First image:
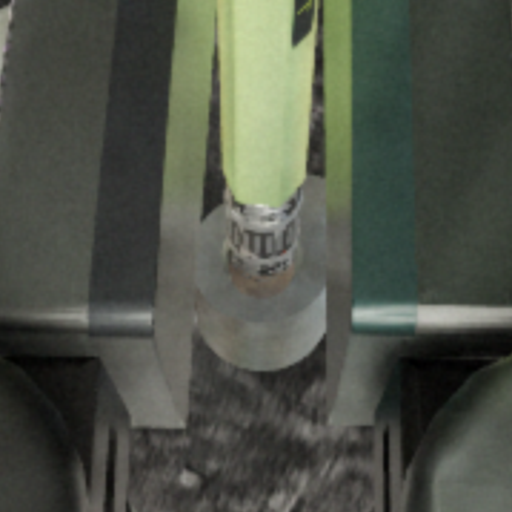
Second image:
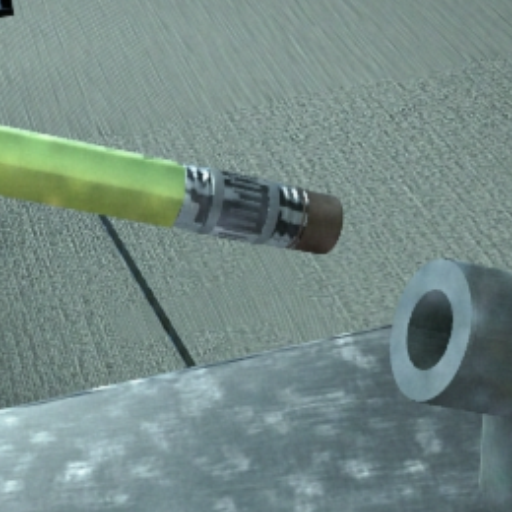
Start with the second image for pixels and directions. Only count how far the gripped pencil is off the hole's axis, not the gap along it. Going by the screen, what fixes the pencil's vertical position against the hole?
Bring it lower
